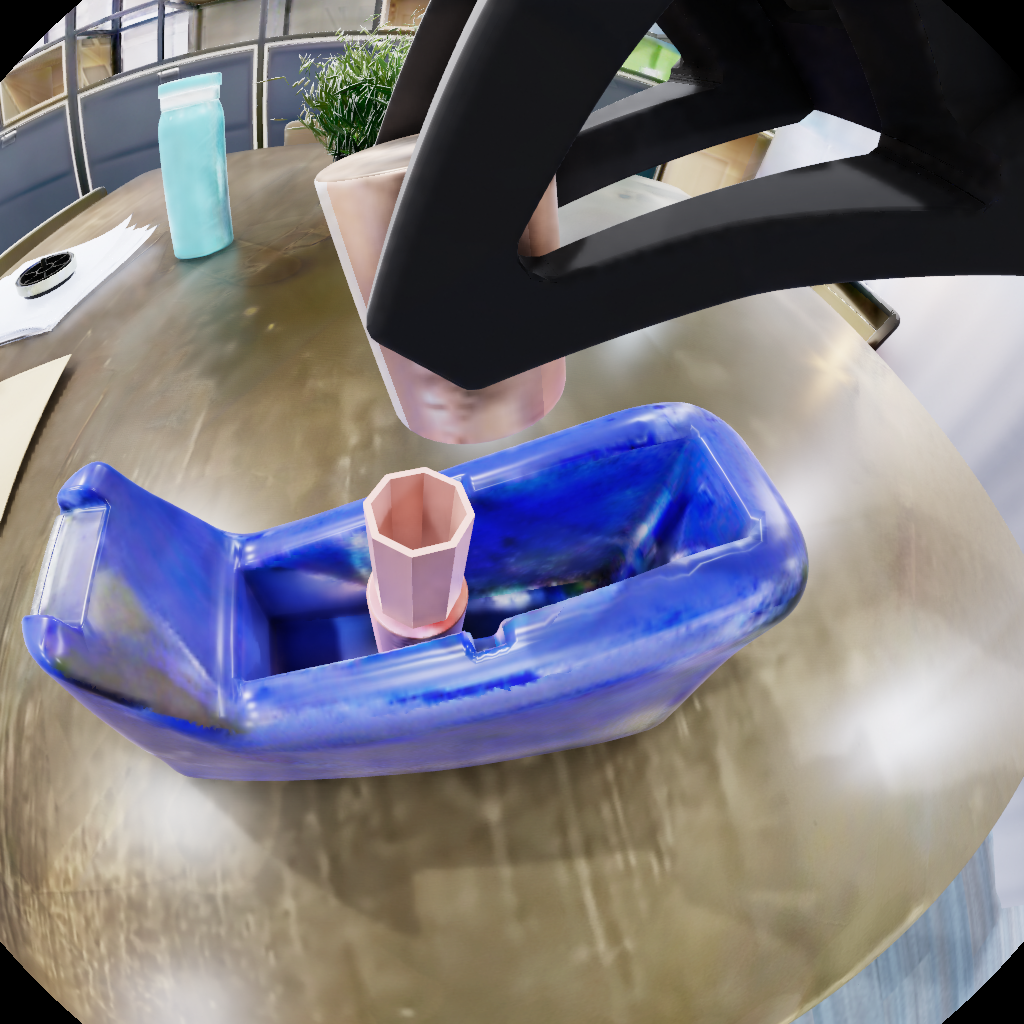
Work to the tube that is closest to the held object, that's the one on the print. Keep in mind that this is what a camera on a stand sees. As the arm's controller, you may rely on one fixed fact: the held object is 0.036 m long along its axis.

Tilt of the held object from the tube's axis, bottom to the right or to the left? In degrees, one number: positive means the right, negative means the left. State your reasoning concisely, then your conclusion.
Bottom at (478, 383)
10 mm back along its center line: (467, 327)
If it were straight, that would be at (488, 326)
The difference has a component of 20.6 px to the left
At about 7.38 px/mm, that's 20.6 / 7.38 = 2.8 mm
Its rear end leans asin(2.8 / 10) = 16° that way, so its bottom points to the right
Answer: +16

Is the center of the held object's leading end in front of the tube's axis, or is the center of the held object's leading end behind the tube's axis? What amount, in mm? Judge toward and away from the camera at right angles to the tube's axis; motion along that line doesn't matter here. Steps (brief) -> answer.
Bottom at (478, 383), tube at (418, 509)
Gap along the axis ≈ 26.1 mm
Pushed straight on, it lands at (461, 493)
Its miss has a component of 19.2 px away from the viewer
Scale that way ≈ 4.21 px/mm
Offset = 19.2 / 4.21 = 4.6 mm
Answer: behind, 4.6 mm

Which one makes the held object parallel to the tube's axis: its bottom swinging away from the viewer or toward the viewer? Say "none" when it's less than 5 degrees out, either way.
none

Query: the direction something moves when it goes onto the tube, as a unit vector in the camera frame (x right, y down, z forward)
[-0.18, 0.60, 0.78]

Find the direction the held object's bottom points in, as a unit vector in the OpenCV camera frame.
[0.10, 0.57, 0.82]
